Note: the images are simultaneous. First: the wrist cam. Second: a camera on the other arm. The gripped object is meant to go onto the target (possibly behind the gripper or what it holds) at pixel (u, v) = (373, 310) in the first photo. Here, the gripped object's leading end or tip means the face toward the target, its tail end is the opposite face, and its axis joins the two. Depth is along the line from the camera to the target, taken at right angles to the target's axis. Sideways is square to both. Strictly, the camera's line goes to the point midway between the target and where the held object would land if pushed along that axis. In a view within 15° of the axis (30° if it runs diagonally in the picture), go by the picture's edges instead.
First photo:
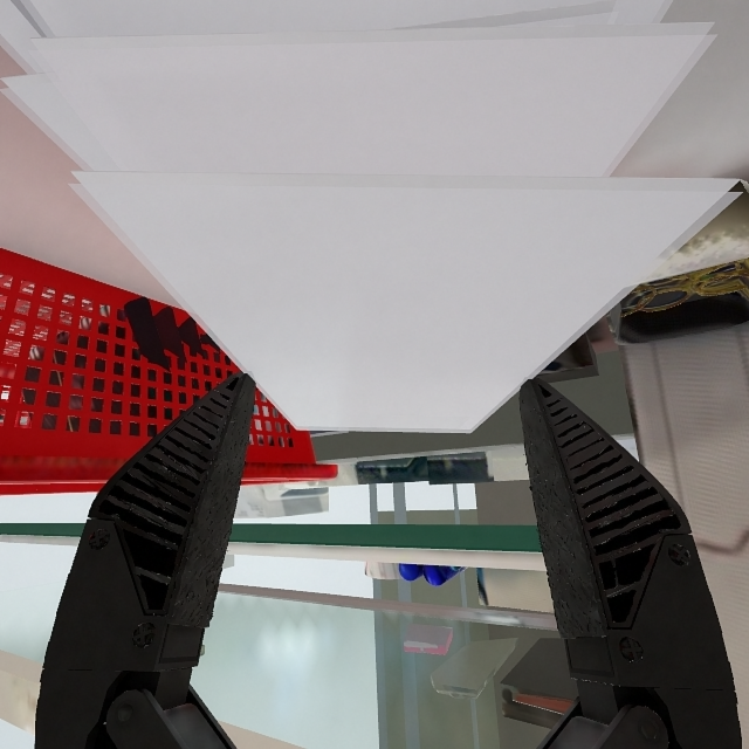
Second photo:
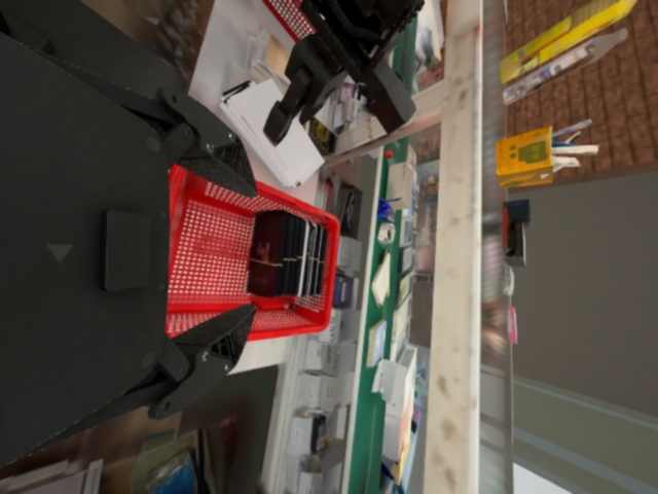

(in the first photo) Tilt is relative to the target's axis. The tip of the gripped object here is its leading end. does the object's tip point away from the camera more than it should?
yes
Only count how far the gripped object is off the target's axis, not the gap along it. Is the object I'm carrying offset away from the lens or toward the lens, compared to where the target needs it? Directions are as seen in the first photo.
It's offset away from the lens.
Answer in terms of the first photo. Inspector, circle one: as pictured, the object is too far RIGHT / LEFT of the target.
Right
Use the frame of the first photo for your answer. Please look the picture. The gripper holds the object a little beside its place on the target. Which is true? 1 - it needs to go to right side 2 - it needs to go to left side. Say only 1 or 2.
2
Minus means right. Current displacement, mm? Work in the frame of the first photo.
-3.6 mm
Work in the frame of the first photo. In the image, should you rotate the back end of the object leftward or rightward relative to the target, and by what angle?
Rightward, 4°
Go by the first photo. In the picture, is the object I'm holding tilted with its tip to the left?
No
